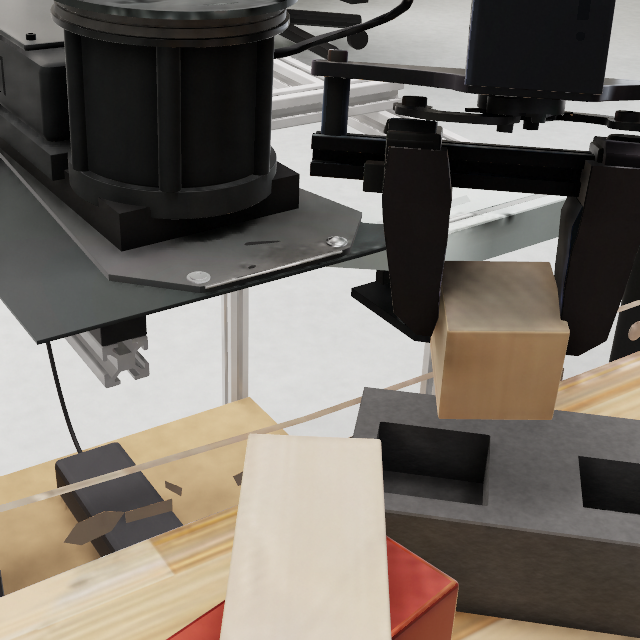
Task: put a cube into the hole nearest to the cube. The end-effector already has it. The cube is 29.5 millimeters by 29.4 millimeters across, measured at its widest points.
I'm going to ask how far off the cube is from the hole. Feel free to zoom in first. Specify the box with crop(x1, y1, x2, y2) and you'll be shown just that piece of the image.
crop(280, 250, 640, 610)
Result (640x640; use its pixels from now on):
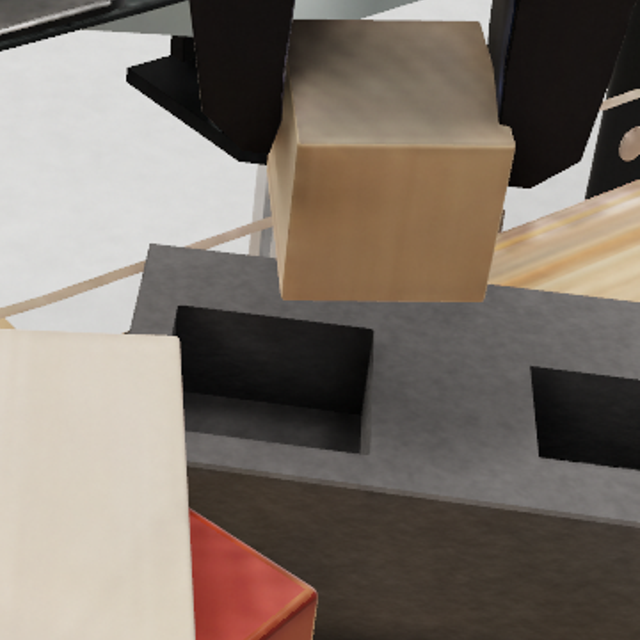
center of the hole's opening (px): (268,375)
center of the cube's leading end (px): (370,234)
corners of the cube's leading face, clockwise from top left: (266,170), (453,172), (484,304), (281,302)
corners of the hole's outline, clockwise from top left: (177,304), (374,329), (370,455), (153,426)
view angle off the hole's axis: 53.2°
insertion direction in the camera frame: [-0.04, 0.87, 0.49]
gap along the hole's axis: 26.3 mm
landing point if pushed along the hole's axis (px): (350,374)
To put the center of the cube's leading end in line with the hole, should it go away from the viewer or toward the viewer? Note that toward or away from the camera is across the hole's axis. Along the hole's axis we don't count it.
toward
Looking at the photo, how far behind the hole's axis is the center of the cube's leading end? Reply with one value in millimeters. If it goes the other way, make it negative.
+3.4
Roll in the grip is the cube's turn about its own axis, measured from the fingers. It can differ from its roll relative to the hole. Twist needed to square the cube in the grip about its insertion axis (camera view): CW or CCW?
CW
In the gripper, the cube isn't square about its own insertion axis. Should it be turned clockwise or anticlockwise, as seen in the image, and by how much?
clockwise, 7.7°
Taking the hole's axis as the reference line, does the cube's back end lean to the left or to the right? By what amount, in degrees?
left, 0.1°
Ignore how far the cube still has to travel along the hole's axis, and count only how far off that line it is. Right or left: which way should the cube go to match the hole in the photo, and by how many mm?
Left, 12.7 mm
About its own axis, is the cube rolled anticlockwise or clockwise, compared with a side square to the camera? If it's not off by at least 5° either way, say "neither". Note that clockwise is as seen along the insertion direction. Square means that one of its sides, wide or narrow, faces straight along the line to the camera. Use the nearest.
anticlockwise
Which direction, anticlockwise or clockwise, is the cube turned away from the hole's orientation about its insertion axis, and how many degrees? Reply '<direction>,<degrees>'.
anticlockwise,8.9
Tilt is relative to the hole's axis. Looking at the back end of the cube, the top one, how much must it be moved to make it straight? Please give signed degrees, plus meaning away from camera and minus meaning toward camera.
+9.6°
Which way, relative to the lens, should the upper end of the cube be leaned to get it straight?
Away from the lens
